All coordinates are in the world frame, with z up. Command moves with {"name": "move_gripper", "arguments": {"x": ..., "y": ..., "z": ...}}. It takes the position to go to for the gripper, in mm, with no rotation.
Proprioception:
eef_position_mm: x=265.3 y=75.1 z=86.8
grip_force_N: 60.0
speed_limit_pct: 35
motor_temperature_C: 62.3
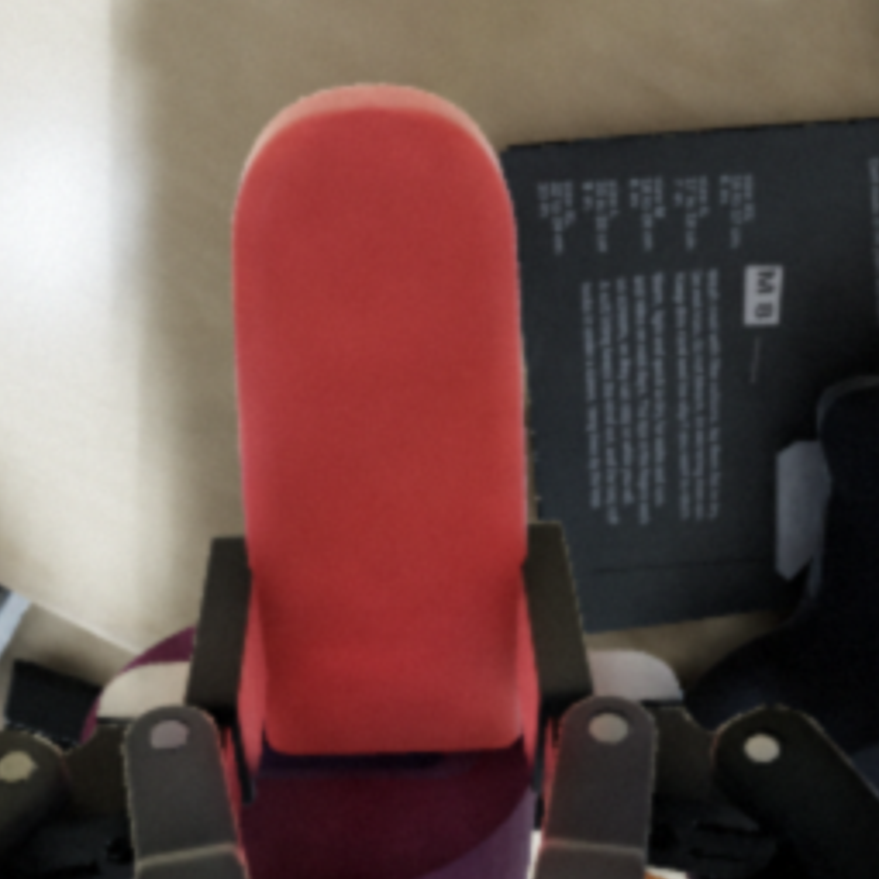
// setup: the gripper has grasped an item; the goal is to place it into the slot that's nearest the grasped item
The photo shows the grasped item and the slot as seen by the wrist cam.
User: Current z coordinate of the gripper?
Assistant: 86.8
